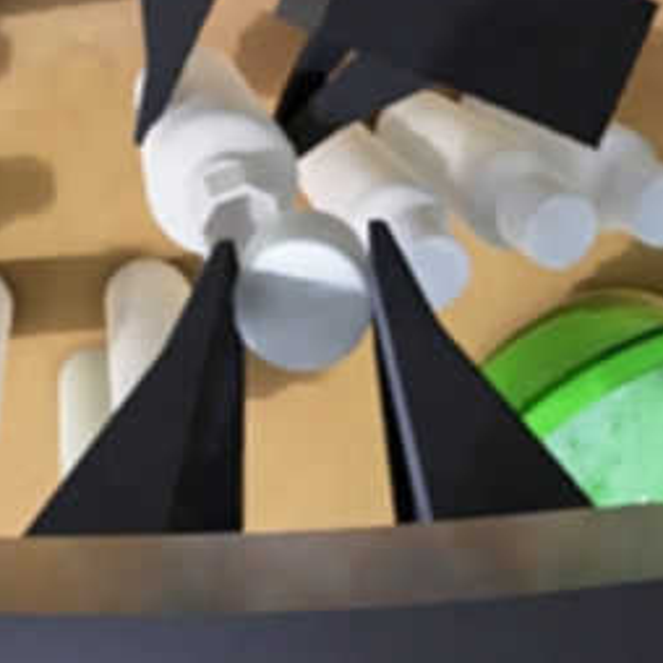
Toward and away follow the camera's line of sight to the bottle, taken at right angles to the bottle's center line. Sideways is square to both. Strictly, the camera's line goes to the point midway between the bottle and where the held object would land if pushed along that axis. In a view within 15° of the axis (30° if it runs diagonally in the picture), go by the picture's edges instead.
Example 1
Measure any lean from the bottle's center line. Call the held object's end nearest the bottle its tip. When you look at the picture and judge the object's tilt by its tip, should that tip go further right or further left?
The tip should go further left.

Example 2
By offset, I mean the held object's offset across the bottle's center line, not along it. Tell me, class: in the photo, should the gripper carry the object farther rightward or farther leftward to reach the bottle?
It should carry it farther leftward.

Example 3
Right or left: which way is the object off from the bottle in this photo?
It's off to the right.

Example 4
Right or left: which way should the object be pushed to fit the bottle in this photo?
It should be pushed to the left.

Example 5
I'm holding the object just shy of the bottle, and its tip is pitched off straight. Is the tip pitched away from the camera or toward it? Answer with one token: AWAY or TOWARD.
AWAY

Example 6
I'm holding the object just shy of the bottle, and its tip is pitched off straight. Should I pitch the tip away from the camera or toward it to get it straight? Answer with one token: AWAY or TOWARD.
TOWARD

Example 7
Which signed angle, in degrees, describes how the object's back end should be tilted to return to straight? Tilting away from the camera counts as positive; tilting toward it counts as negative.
+12°

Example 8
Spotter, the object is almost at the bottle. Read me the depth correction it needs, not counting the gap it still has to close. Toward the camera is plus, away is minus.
+9.0 mm
